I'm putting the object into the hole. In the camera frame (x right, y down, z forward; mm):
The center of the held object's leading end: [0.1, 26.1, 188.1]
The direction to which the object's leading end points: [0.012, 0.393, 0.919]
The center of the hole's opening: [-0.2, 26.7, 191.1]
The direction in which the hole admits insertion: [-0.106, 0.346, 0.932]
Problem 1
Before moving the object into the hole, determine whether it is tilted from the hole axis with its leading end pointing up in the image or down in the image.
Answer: down
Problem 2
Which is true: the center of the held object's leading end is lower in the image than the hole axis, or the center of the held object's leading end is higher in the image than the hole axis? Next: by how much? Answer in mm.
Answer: lower, 0.5 mm
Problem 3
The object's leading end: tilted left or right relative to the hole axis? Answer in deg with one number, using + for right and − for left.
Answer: 7
